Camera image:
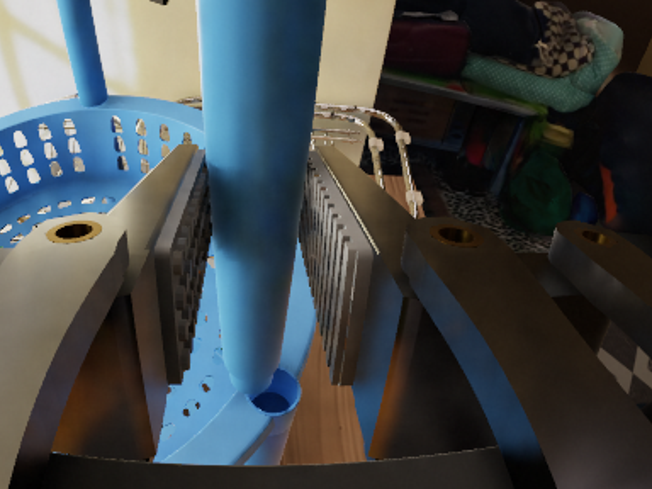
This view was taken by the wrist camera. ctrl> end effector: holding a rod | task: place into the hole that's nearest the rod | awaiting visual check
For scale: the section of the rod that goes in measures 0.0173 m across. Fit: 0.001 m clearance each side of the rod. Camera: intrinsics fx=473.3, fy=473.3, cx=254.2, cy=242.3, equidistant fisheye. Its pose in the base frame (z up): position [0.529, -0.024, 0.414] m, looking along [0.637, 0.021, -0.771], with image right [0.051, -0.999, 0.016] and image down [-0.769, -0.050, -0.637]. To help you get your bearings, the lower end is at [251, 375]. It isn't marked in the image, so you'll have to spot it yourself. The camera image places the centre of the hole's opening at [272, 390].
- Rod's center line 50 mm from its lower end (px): [253, 312]
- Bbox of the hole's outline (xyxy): [248, 368, 296, 412]
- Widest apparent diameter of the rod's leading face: 43 px
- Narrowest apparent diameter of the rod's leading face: 38 px
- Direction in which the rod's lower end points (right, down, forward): [-0.02, 0.64, 0.77]
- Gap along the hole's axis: 0.0021 m
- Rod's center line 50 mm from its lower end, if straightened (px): [252, 312]
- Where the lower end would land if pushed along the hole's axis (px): [251, 377]
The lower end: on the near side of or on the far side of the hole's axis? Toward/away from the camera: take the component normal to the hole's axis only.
Far side
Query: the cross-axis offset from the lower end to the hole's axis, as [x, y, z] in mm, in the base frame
[-5.1, -9.0, 0.0]
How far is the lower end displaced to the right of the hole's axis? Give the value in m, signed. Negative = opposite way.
-0.0092
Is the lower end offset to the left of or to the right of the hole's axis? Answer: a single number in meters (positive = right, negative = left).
-0.0092
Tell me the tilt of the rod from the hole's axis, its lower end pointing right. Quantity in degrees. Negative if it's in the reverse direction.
-0.1
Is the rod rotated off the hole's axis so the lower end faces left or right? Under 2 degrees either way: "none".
none
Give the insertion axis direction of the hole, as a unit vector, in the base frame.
[0.00, 0.00, -1.00]
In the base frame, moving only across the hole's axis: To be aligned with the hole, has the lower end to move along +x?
No
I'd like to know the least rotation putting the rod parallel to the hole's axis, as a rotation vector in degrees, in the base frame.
[0, 0, 0]
